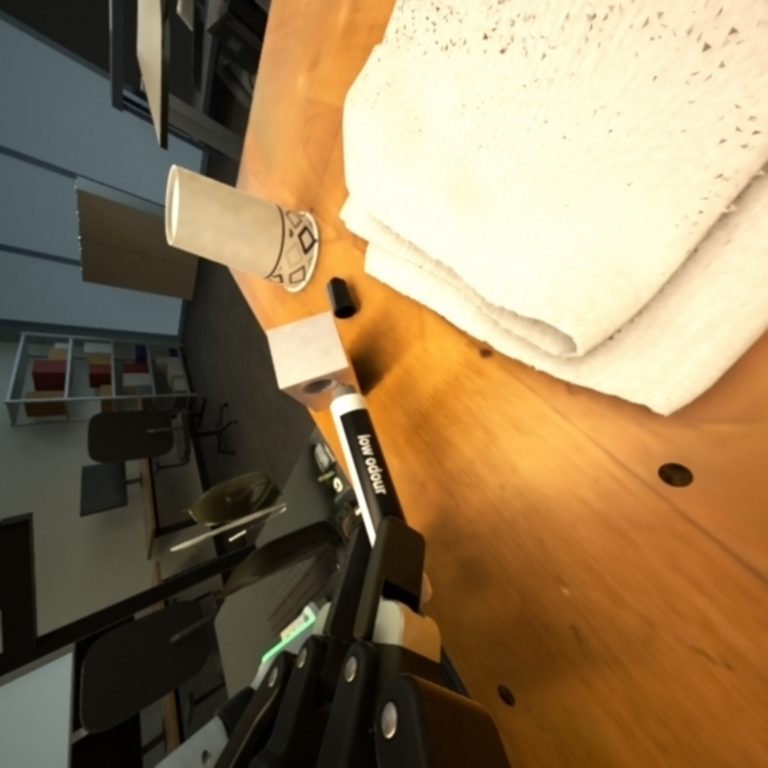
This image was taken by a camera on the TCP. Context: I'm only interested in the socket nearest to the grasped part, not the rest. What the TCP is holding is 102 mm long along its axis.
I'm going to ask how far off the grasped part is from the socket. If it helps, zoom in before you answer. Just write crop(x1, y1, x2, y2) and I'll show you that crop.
crop(190, 310, 390, 510)
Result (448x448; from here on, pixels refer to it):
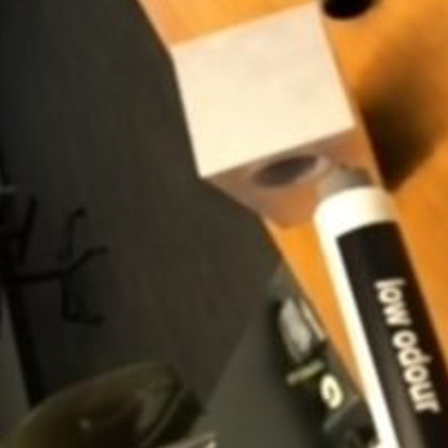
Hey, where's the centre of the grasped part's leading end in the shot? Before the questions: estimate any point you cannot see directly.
(339, 165)
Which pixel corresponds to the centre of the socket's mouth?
(290, 171)
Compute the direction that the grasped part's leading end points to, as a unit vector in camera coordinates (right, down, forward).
[-0.34, -0.86, 0.37]
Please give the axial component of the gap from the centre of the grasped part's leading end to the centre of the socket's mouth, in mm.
2.6
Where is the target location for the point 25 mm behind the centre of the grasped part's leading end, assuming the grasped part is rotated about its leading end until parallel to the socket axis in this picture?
(368, 262)
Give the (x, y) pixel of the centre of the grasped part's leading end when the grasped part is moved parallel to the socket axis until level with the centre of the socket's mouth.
(336, 155)
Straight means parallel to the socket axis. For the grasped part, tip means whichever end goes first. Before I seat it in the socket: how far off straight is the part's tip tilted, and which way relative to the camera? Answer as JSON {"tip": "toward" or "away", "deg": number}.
{"tip": "away", "deg": 6}
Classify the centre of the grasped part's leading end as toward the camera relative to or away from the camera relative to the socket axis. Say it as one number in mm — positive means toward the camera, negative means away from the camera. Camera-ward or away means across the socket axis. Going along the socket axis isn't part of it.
2.2
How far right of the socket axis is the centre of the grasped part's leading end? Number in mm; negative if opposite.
11.8
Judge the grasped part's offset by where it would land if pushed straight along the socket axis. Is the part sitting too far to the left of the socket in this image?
No
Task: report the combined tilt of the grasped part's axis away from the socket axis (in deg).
6
